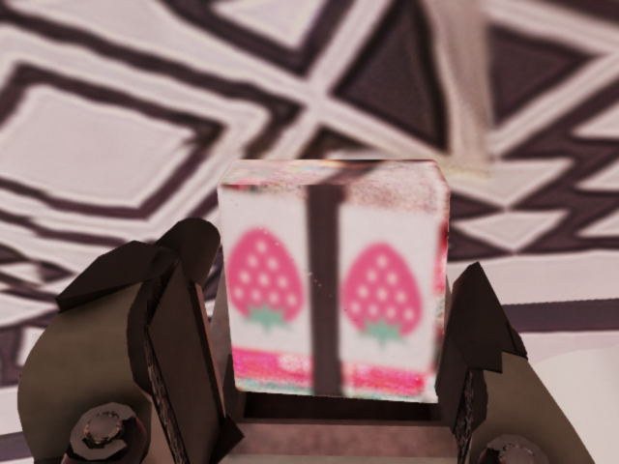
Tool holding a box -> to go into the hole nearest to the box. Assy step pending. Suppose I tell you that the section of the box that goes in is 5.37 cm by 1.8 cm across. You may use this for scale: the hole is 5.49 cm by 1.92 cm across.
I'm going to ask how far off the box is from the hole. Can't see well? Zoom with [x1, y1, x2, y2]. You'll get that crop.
[130, 94, 500, 464]
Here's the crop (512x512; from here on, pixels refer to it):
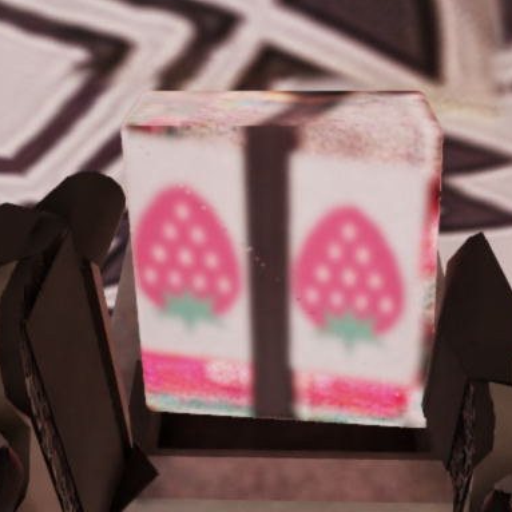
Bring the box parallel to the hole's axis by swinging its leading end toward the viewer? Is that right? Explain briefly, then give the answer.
Leading end at [286, 390]
50 mm back along its center line: [302, 154]
If it were straight, that would be at [291, 197]
The difference has a component of 52.5 px away from the viewer
At about 3.86 px/mm, that's 52.5 / 3.86 = 13.6 mm
Its tail end leans asin(13.6 / 50) = 16° that way, so its leading end points toward the viewer
Answer: No
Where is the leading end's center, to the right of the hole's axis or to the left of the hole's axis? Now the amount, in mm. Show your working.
Leading end at [286, 390], hole at [287, 407]
Gap along the axis ≈ 5.6 mm
Pushed straight in, it lands at [286, 406]
Its miss has a component of 1.0 px to the left
Scale that way ≈ 4.96 px/mm
Offset = 1.0 / 4.96 = 0.2 mm
Answer: Left, 0.2 mm
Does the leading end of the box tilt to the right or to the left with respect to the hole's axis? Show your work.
Leading end at [286, 390]
50 mm back along its center line: [302, 154]
If it were straight, that would be at [291, 197]
The difference has a component of 10.4 px to the right
At about 6.16 px/mm, that's 10.4 / 6.16 = 1.7 mm
Its tail end leans asin(1.7 / 50) = 2° that way, so its leading end points to the left
Answer: Left
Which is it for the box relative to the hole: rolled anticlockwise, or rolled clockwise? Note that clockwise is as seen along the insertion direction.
Clockwise
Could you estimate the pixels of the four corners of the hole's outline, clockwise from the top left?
[157, 366], [417, 369], [431, 452], [145, 448]
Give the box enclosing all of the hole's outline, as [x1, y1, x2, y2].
[145, 366, 431, 452]
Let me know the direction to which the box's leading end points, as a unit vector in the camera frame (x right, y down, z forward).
[-0.03, 0.91, 0.41]
